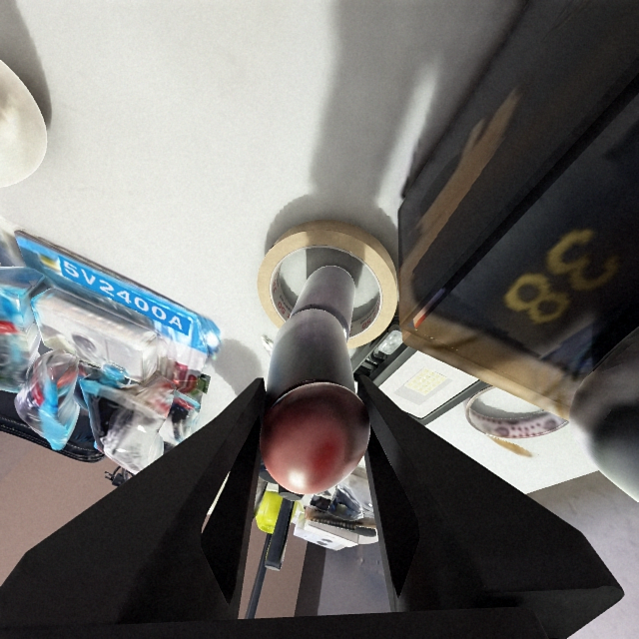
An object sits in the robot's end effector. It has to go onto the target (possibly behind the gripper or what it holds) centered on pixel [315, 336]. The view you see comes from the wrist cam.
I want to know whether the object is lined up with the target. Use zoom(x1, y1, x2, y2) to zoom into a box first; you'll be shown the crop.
zoom(100, 230, 430, 560)
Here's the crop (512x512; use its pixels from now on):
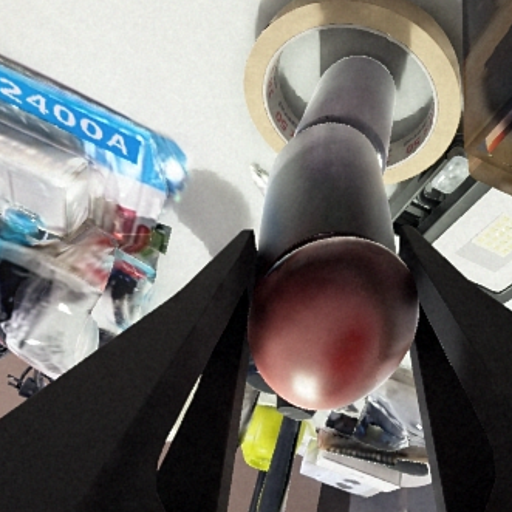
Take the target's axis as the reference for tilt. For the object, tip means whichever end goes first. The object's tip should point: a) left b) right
b
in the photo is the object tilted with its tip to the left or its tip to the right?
left
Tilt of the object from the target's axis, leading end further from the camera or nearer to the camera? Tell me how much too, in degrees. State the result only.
further, 19°
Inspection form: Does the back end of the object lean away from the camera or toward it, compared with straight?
The back end leans 19° toward the camera.
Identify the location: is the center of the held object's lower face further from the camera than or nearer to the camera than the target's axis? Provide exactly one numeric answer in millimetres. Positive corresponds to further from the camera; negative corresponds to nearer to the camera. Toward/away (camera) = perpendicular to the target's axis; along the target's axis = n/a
-5.1
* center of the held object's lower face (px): x=323, y=186
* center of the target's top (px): x=334, y=166
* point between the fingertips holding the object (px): x=327, y=245
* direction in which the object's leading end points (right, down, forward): [-0.05, -0.37, 0.93]
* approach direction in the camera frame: [0.19, -0.61, 0.77]
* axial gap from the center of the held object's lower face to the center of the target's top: 17.4 mm
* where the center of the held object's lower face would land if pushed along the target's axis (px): x=333, y=155
